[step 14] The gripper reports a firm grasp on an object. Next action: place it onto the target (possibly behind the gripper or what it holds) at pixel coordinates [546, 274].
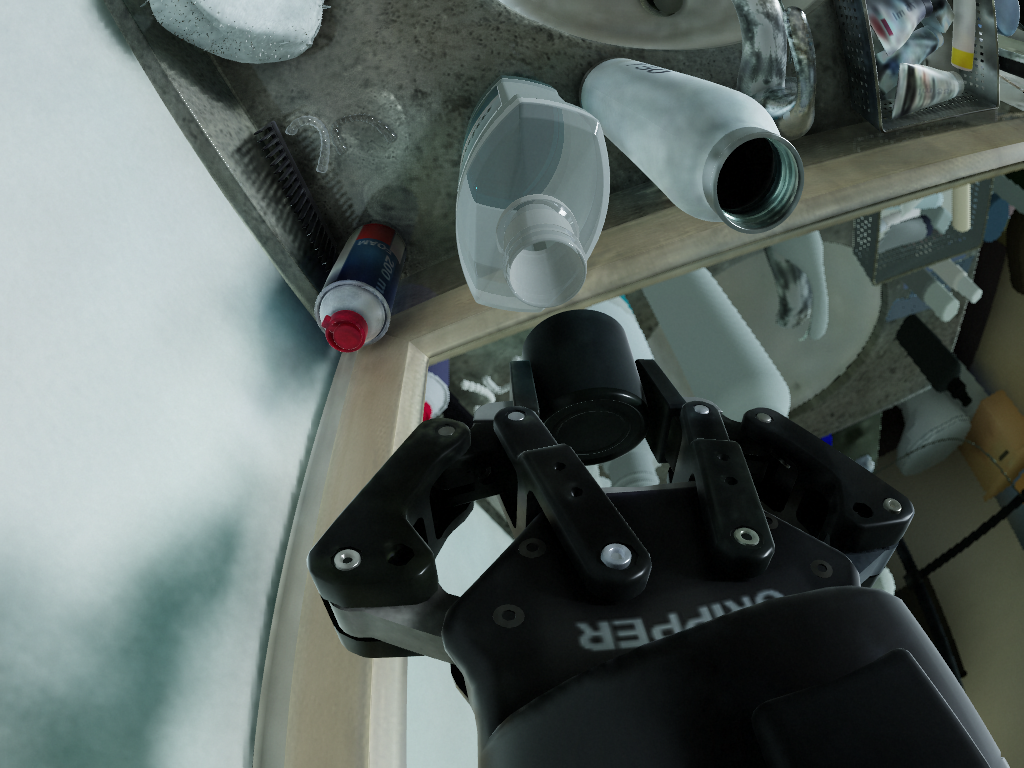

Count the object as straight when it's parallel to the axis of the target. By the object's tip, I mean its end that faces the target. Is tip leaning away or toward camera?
toward
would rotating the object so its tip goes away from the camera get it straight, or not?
yes
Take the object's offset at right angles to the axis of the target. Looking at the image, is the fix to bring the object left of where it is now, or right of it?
The fix is to bring it left.
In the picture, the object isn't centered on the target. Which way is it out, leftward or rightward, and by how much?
Rightward, 3 mm
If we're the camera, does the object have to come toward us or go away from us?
toward us
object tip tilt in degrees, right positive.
2
